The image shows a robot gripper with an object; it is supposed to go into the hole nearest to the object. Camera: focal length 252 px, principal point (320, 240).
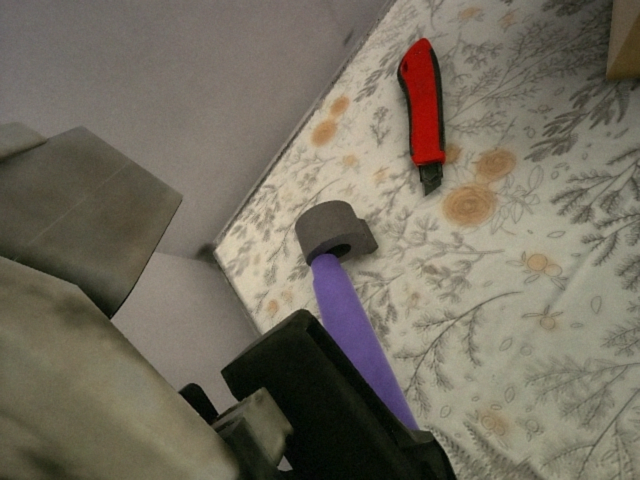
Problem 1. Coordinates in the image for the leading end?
(324, 263)
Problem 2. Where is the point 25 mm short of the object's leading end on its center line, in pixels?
(332, 284)
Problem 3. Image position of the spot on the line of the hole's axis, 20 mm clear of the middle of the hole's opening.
(345, 272)
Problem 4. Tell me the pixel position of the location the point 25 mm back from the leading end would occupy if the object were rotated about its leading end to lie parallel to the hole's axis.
(334, 289)
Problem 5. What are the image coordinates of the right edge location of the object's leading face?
(337, 258)
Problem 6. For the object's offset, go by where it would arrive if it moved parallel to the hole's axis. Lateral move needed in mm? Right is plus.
14.4 mm
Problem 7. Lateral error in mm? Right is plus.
-14.4 mm
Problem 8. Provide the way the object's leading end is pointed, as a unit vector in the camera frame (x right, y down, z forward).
[-0.24, -0.62, 0.75]
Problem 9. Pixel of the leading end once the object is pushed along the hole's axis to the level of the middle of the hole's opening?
(322, 258)
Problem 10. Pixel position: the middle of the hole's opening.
(337, 252)
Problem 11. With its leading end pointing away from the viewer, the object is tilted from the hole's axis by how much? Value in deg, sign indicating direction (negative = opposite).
20
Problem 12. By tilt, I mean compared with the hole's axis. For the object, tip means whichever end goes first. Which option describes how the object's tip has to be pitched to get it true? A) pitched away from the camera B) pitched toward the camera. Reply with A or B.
B
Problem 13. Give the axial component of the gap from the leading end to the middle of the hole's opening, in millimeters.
5.0
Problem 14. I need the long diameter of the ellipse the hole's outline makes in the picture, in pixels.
30
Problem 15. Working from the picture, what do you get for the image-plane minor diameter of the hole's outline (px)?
12
